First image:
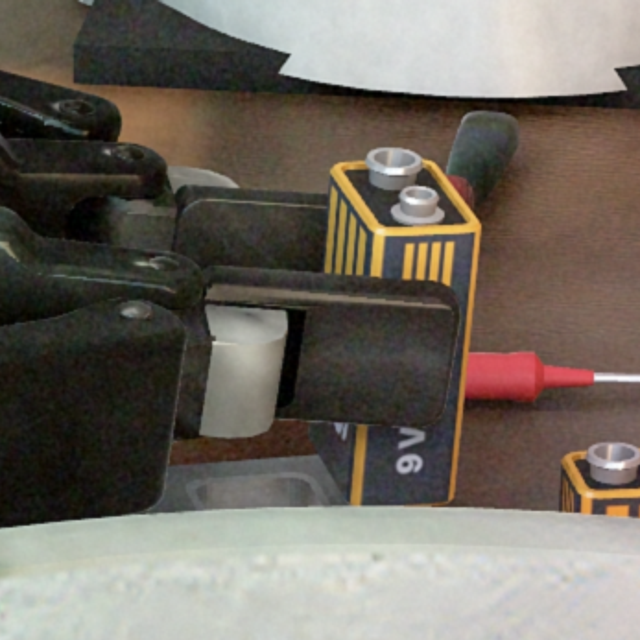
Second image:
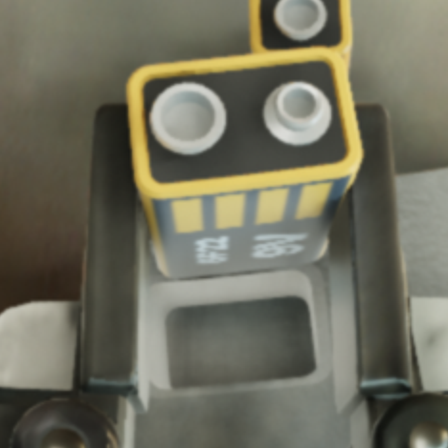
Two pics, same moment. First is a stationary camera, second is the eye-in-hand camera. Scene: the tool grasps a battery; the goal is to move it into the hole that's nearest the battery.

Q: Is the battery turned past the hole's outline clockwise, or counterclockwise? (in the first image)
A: counterclockwise

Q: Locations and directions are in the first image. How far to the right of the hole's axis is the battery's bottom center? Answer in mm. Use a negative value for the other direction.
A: +17

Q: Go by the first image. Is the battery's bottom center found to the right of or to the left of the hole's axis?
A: right

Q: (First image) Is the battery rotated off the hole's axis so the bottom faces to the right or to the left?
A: left

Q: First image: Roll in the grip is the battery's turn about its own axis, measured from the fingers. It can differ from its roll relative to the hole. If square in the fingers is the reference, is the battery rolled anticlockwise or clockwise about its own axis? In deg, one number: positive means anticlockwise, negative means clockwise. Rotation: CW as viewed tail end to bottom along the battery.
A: +7

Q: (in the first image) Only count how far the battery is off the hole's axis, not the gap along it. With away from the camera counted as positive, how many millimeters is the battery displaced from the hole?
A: 1 mm

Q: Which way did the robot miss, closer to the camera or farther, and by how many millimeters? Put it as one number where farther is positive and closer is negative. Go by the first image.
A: +1 mm

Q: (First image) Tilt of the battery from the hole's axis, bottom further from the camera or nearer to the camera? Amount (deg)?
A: 4° further
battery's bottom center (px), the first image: (380, 469)
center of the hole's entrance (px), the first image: (268, 515)
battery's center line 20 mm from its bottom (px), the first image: (391, 349)
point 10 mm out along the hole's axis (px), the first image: (269, 454)
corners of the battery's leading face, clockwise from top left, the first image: (303, 433), (408, 427), (459, 505), (350, 512)
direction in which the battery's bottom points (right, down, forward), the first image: [-0.07, 0.89, 0.45]
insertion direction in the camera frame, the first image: [-0.01, 0.92, 0.39]
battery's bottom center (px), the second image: (237, 221)
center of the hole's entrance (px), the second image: (229, 330)
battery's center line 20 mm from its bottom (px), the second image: (239, 183)
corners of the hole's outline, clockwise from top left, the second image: (141, 284), (309, 267), (321, 374), (148, 390)
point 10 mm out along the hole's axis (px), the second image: (225, 322)
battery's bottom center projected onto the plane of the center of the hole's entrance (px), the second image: (239, 231)
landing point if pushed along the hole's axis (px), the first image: (378, 514)

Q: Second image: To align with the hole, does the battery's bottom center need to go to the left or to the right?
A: left
